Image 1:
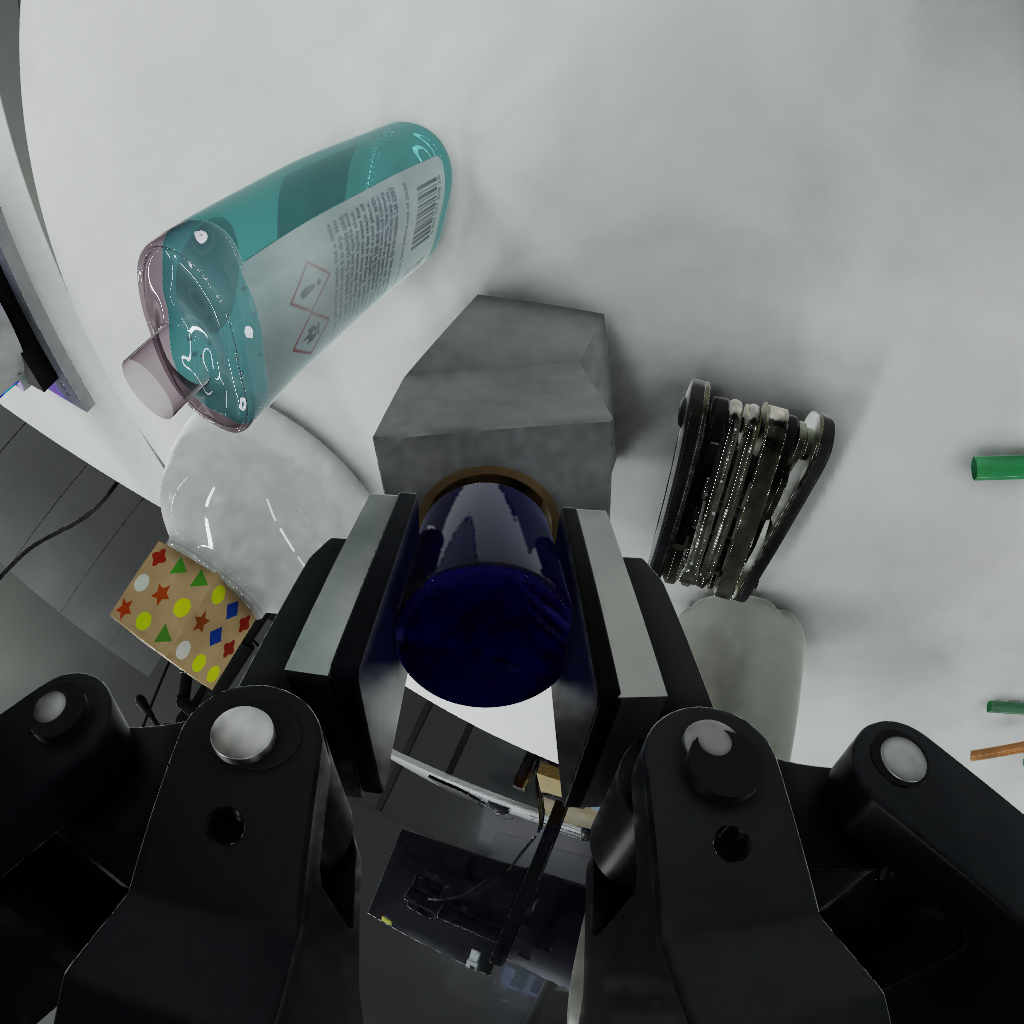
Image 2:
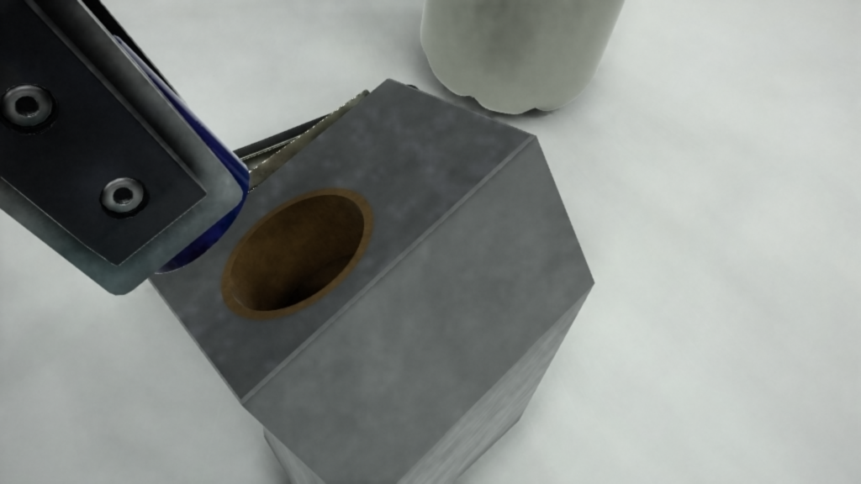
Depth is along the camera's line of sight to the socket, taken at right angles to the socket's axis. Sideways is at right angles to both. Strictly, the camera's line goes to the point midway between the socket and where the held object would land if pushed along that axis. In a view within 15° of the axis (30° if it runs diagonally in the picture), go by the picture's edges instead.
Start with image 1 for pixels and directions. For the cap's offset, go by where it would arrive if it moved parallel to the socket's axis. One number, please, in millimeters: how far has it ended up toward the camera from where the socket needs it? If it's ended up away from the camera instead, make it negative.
+9.0 mm
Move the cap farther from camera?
Yes
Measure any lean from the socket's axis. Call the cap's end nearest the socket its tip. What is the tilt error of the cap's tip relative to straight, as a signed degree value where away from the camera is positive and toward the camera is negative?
+8°
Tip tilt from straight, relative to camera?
8° away from the camera.
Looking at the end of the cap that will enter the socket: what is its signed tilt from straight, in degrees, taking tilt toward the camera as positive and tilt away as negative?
-8°
